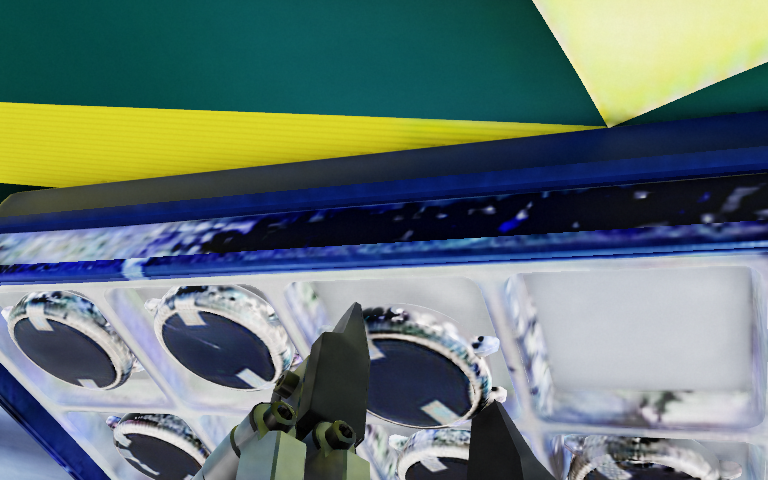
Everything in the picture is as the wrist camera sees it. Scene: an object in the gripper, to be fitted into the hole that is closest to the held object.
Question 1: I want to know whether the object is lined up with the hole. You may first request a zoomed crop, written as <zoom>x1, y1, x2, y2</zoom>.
<zoom>200, 80, 600, 480</zoom>
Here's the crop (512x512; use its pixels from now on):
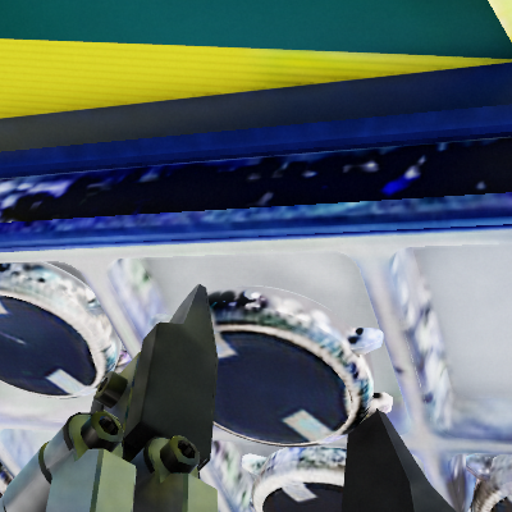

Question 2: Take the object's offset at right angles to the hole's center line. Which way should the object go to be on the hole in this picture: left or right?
left

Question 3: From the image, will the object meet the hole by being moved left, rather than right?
Yes
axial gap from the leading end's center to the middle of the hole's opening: 0.8 mm
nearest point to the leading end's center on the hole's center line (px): x=261, y=354
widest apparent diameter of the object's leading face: 191 px
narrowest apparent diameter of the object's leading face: 117 px
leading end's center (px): x=274, y=346
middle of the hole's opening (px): x=262, y=351

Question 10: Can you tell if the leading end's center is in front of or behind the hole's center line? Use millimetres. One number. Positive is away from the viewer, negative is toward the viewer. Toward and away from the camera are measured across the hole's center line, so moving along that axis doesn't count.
-4.2

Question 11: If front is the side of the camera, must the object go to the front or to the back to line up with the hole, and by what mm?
To the back, 4.2 mm.

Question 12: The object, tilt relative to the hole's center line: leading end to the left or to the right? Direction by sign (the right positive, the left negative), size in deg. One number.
-1
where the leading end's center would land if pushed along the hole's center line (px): x=275, y=343
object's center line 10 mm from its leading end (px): x=264, y=383
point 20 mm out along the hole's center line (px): x=238, y=426
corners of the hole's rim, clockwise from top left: x=98, y=258, x=355, y=250, x=415, y=437, x=191, y=427
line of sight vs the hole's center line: 54°

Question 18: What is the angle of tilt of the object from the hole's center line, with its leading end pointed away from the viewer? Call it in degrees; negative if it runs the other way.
1
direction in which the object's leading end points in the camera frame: [0.25, -0.67, 0.70]
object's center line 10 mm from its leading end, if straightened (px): x=263, y=383
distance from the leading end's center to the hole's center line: 4.8 mm
